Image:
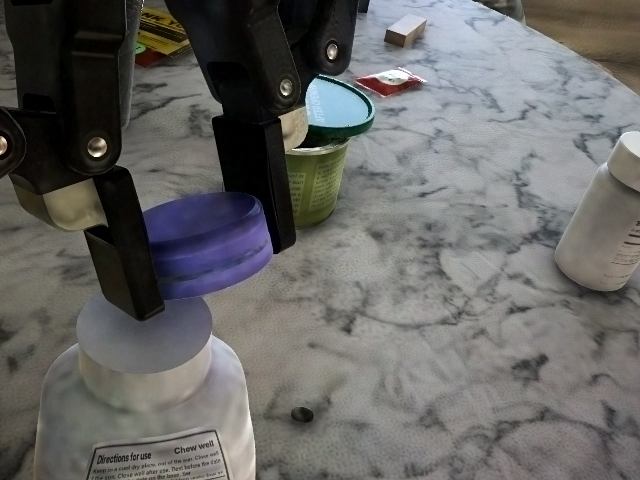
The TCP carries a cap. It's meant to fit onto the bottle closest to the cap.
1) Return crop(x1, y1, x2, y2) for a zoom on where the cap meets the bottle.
crop(20, 130, 370, 480)
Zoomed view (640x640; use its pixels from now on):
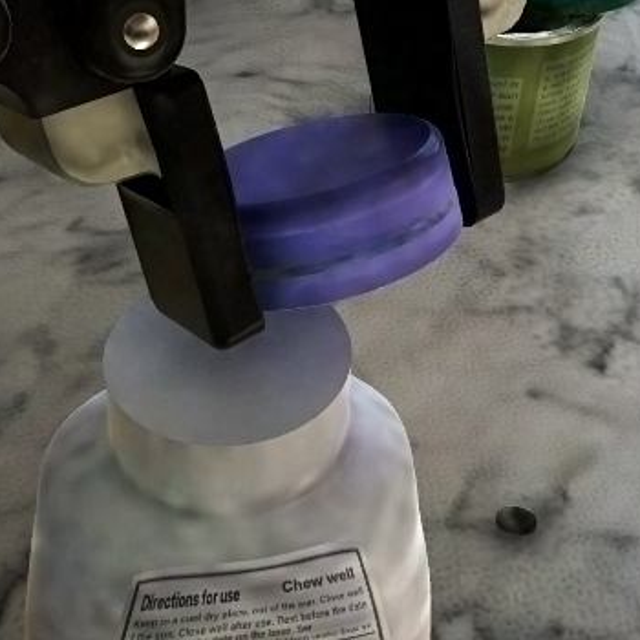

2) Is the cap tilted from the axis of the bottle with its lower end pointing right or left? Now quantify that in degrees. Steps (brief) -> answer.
Lower end at (332, 249)
10 mm back along its center line: (316, 187)
If it were straight, that would be at (336, 197)
The difference has a component of 19.3 px left
At about 7.01 px/mm, that's 19.3 / 7.01 = 2.8 mm
Its back end leans asin(2.8 / 10) = 16° that way, so its lower end points right
Answer: 16 deg right

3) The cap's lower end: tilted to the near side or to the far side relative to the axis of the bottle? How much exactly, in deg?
21 deg to the near side

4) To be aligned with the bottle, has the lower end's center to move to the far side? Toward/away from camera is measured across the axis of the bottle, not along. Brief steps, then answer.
Lower end at (332, 249), bottle at (230, 350)
Gap along the axis ≈ 11.6 mm
Pushed straight on, it lands at (329, 304)
Its miss has a component of 46.4 px to the far side
Scale that way ≈ 4.8 px/mm
Offset = 46.4 / 4.8 = 9.7 mm
Answer: no

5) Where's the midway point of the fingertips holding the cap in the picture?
(341, 265)

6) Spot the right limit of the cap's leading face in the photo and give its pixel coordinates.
(462, 217)

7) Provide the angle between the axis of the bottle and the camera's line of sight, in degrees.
43

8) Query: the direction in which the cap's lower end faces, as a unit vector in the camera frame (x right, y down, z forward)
[0.17, 0.91, 0.37]

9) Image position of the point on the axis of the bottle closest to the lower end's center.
(229, 294)
